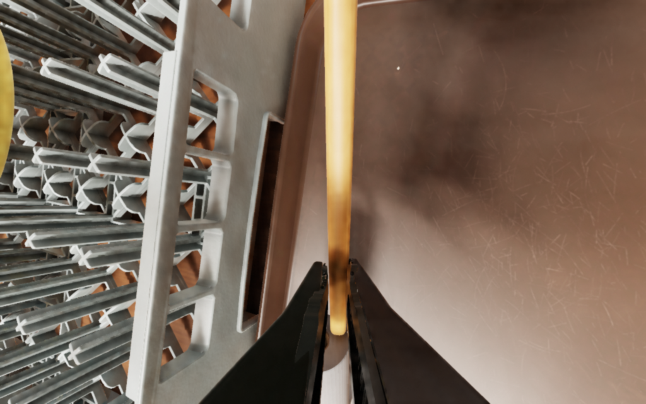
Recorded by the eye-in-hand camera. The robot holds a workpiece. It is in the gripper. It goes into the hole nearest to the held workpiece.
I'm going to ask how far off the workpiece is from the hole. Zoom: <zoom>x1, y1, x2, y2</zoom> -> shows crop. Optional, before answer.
<zoom>270, 280, 380, 390</zoom>
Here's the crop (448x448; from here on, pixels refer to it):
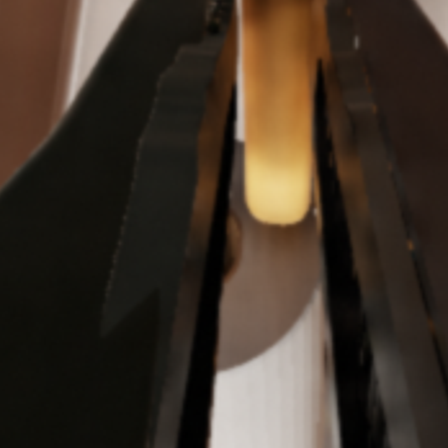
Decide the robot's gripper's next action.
Shift the workpiece 9.4 mm left and 4.4 mm to the near side. Then push it straight in.
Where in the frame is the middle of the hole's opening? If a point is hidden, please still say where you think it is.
(193, 242)
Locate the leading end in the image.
(278, 199)
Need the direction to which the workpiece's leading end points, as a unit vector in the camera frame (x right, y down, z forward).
[0.02, 0.86, 0.51]
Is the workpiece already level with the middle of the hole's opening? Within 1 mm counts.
Yes
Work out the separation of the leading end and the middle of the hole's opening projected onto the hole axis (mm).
0.1
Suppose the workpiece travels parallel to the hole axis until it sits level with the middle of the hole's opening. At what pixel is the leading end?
(278, 199)
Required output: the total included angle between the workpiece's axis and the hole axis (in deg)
2
